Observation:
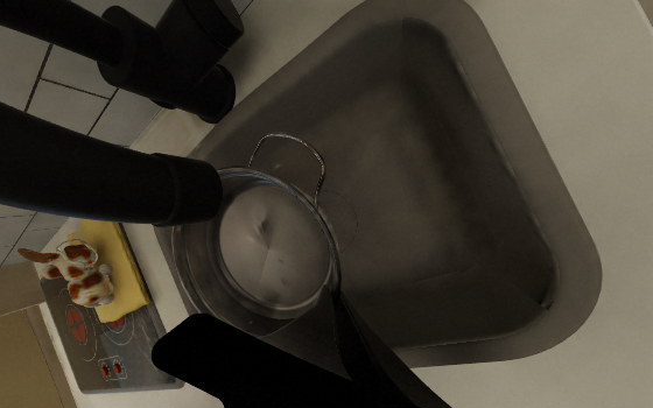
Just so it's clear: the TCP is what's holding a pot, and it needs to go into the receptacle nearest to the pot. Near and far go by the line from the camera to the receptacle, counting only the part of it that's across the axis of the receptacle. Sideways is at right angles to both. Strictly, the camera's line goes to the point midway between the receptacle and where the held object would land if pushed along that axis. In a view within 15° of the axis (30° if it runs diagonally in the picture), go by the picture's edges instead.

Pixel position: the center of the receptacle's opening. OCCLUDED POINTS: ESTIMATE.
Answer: [283, 239]
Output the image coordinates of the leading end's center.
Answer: [269, 249]
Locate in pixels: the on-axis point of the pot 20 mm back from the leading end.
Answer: [252, 260]
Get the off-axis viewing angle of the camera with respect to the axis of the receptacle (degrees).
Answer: 29.9
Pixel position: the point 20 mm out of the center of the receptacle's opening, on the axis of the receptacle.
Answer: [266, 246]
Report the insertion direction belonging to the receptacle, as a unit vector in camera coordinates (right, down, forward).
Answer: [0.48, -0.16, 0.86]
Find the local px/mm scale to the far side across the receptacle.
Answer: 1.4
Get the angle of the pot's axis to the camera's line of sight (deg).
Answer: 33.7
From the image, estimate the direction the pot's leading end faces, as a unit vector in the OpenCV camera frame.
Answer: [0.42, -0.25, 0.87]
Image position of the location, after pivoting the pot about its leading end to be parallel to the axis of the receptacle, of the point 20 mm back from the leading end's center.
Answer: [250, 257]
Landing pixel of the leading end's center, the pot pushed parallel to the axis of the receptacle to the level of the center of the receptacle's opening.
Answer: [276, 246]
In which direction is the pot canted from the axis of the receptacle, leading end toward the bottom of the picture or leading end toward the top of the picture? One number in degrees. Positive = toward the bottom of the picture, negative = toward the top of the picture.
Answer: -6.1
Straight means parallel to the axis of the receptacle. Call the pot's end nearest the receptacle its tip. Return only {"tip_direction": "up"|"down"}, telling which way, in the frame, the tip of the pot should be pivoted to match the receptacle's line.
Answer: {"tip_direction": "down"}
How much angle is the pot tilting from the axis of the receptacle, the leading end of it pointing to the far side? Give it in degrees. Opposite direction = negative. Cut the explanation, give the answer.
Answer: 0.7
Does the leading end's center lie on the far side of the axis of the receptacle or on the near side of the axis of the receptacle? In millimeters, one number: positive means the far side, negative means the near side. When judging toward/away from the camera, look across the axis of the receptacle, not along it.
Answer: 6.4
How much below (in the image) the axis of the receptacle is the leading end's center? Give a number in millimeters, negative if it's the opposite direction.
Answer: 2.3
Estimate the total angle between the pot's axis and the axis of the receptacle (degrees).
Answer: 6.1
